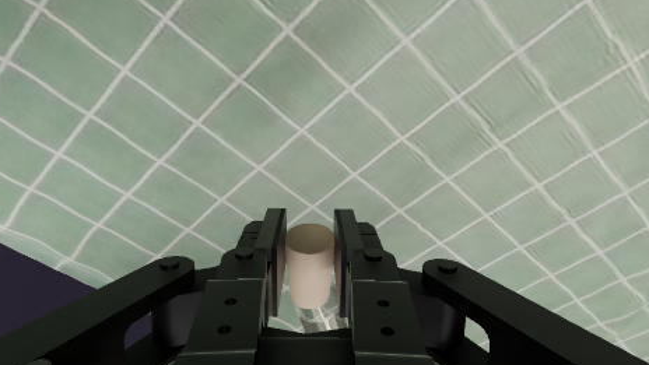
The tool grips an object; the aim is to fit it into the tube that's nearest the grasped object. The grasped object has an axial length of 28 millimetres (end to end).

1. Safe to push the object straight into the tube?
No. Swing the object's back end 16° left and 7° towards the camera, pivoting on its leading end. Move the object 2 mm right. Then slide it straight in.
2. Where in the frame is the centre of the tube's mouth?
(317, 299)
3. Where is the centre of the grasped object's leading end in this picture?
(309, 295)
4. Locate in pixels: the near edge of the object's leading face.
(315, 309)
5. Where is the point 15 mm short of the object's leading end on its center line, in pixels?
(309, 264)
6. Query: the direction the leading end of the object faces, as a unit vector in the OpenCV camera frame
[-0.01, 0.90, 0.43]
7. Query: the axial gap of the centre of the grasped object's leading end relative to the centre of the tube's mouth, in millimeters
4
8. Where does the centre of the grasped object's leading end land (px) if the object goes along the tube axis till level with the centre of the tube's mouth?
(312, 301)
